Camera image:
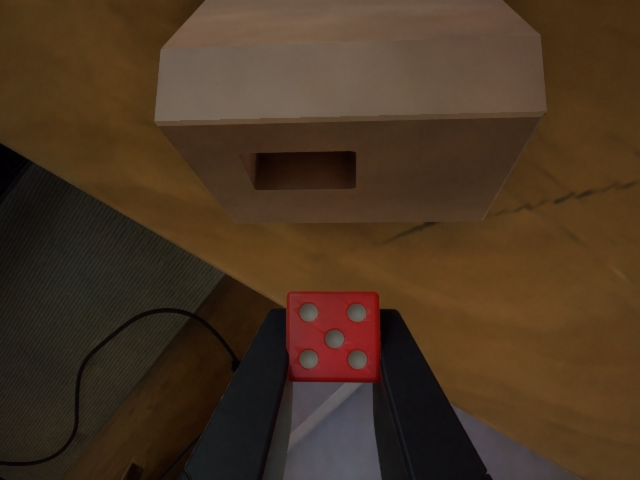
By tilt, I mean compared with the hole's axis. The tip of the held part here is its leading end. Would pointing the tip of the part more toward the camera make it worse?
Yes
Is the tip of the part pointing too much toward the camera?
Yes
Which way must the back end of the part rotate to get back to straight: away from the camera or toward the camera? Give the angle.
Toward the camera, 2.0°
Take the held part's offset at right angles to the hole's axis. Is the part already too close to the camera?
No
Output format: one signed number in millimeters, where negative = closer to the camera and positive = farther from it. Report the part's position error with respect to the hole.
10
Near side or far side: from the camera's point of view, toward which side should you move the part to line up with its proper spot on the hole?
Near side
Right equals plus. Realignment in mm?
-6 mm
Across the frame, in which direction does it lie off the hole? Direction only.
right
